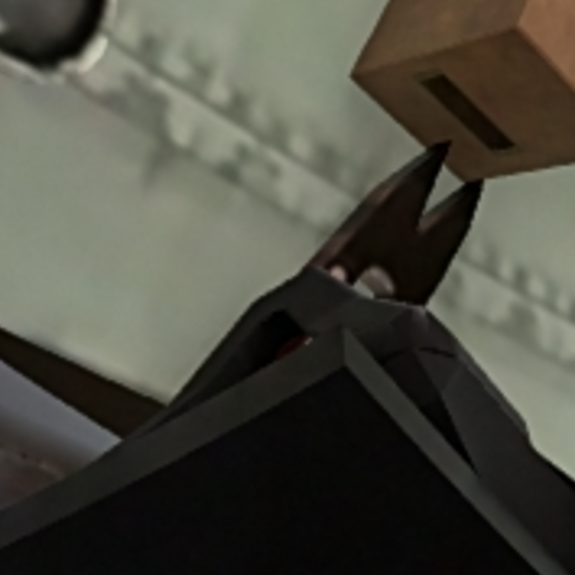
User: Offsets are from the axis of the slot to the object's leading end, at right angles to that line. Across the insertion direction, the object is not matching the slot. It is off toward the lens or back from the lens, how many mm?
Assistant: Back from the lens, 13 mm.
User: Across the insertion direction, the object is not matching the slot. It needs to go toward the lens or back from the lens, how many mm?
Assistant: Toward the lens, 13 mm.
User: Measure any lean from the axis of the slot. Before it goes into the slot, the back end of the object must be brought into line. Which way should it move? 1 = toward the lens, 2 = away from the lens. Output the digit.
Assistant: 2
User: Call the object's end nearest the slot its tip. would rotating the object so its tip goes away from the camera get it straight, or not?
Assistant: no
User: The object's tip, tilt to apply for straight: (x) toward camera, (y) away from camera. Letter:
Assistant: x
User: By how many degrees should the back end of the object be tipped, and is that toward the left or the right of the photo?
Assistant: 11°, toward the right.
